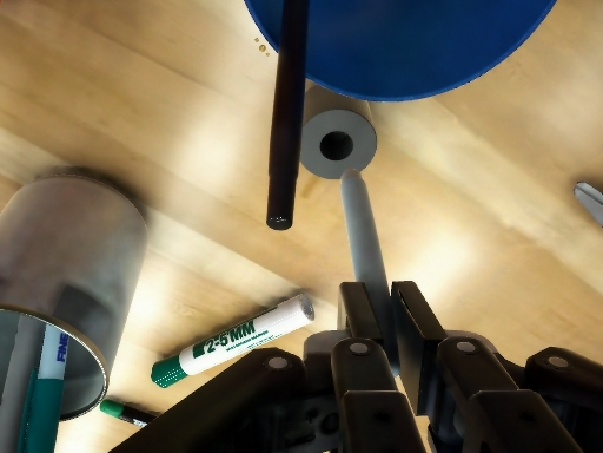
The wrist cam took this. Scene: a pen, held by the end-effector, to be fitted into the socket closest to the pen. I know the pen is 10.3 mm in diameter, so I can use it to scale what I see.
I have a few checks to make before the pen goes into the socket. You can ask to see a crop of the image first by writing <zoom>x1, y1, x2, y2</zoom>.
<zoom>290, 110, 420, 240</zoom>
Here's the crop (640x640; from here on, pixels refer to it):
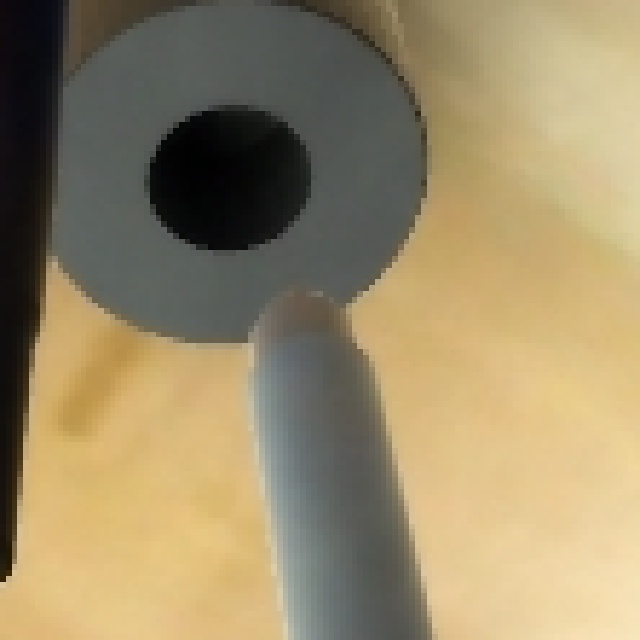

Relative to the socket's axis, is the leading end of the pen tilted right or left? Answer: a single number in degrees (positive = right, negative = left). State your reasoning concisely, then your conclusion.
Leading end at (293, 288)
30 mm back along its center line: (333, 504)
If it were straight, that would be at (326, 506)
The difference has a component of 7.6 px right
At about 13.53 px/mm, that's 7.6 / 13.53 = 0.6 mm
Its back end leans asin(0.6 / 30) = 1° that way, so its leading end points left
Answer: -1

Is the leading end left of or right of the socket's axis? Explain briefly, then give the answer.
Leading end at (293, 288), socket at (229, 180)
Gap along the axis ≈ 15.7 mm
Pushed straight in, it lands at (278, 191)
Its miss has a component of 46.9 px right
Scale that way ≈ 11.48 px/mm
Offset = 46.9 / 11.48 = 4.1 mm
Answer: Right

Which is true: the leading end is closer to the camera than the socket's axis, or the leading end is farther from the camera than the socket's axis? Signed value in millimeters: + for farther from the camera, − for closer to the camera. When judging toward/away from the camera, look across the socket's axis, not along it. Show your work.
Leading end at (293, 288), socket at (229, 180)
Gap along the axis ≈ 15.7 mm
Pushed straight in, it lands at (278, 191)
Its miss has a component of 18.2 px farther from the camera
Scale that way ≈ 10.02 px/mm
Offset = 18.2 / 10.02 = 1.8 mm
Answer: 1.8

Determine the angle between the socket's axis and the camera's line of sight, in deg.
30

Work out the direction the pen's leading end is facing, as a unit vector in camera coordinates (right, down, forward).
[-0.03, -0.61, 0.79]

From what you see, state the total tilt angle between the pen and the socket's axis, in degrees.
1
